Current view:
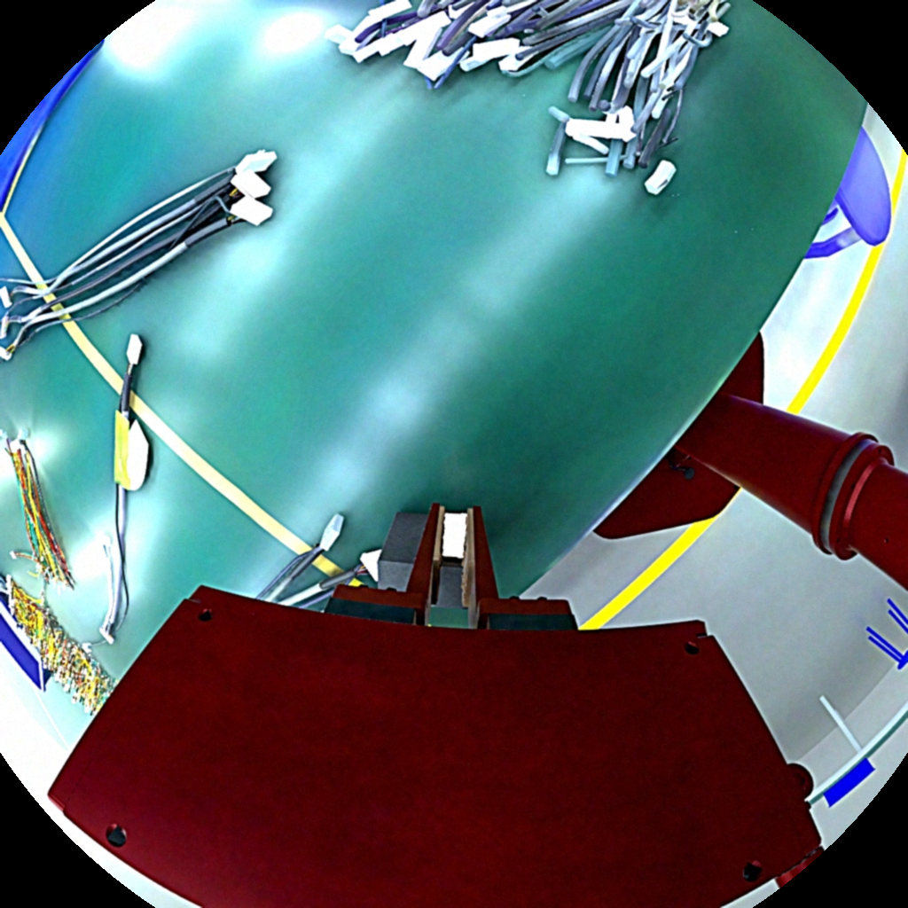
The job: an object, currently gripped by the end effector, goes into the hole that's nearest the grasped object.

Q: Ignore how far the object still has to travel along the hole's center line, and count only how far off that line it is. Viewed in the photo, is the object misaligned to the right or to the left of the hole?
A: Left
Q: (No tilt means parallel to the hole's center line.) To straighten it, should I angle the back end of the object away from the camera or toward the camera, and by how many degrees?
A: Away from the camera, 3.9 degrees
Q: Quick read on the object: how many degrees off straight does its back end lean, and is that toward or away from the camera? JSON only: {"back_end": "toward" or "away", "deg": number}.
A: {"back_end": "toward", "deg": 3.9}
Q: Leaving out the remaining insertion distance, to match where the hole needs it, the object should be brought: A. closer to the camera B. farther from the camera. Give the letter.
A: A
